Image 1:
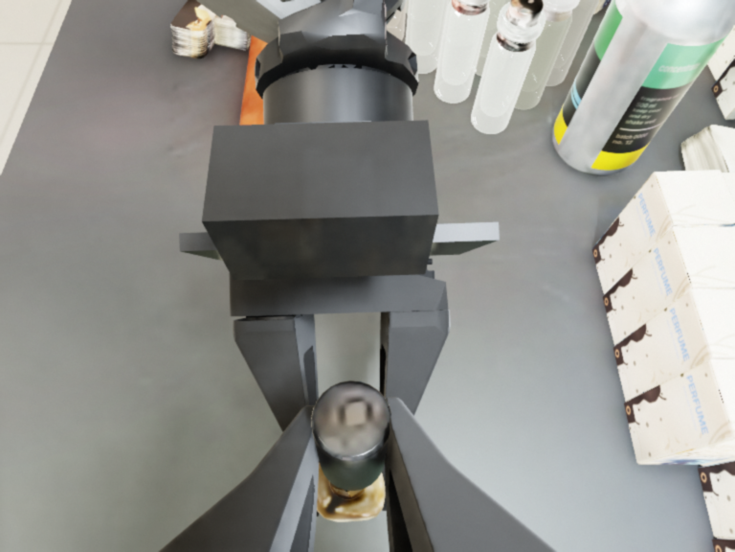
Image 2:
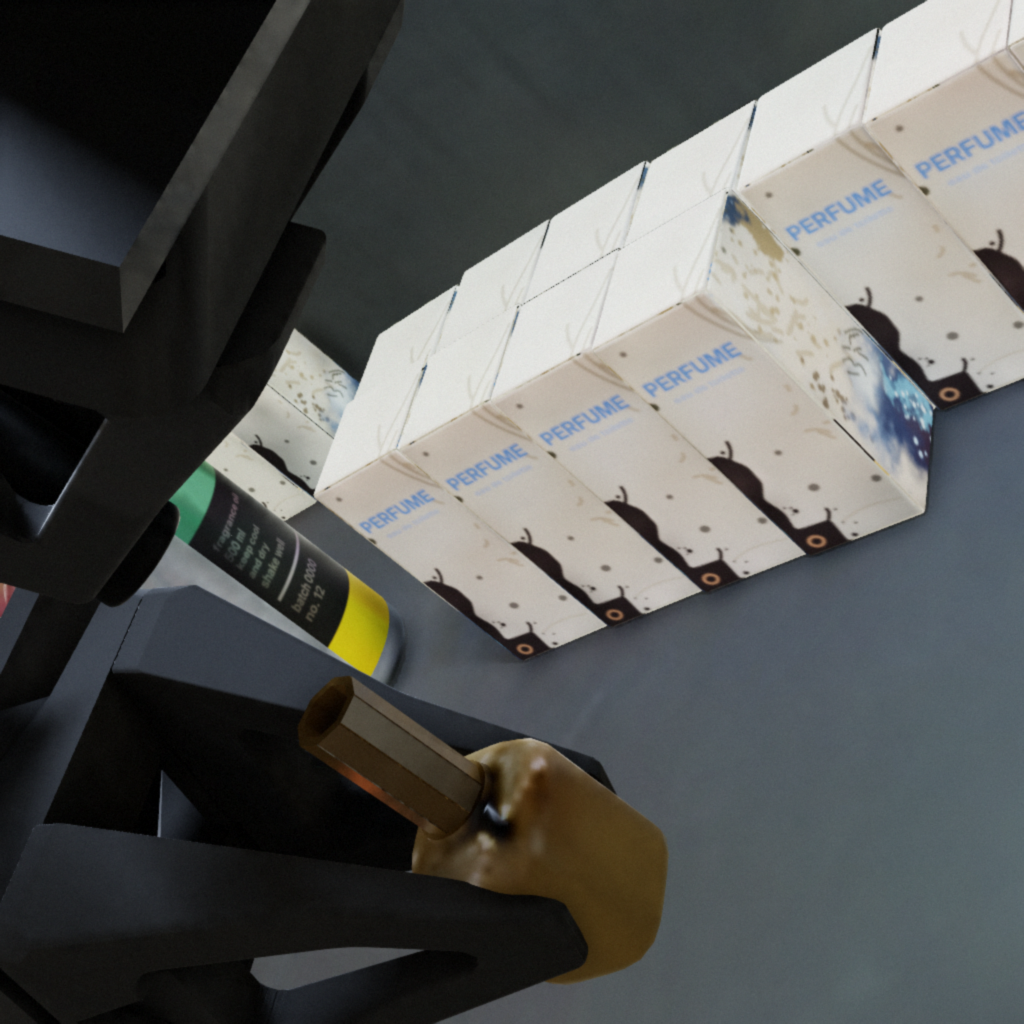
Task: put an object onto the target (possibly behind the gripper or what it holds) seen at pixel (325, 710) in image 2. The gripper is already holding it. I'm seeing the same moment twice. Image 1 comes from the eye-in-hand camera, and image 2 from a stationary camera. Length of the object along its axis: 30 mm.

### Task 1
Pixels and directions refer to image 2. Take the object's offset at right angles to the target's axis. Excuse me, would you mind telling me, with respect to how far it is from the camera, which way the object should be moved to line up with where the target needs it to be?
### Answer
Nearer the camera

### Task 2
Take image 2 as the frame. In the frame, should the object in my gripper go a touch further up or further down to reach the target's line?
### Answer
down

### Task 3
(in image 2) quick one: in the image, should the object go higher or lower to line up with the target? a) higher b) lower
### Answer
b

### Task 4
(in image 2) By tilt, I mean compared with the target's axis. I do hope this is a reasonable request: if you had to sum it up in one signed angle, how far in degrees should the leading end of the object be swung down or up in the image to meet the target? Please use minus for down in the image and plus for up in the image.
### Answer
-3°

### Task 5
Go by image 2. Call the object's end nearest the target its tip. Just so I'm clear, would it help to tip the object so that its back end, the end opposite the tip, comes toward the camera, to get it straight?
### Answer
Yes

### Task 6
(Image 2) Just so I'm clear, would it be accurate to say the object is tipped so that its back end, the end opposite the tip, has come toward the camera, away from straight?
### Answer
No

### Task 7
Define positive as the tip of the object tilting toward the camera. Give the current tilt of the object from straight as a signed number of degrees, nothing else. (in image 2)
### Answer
6
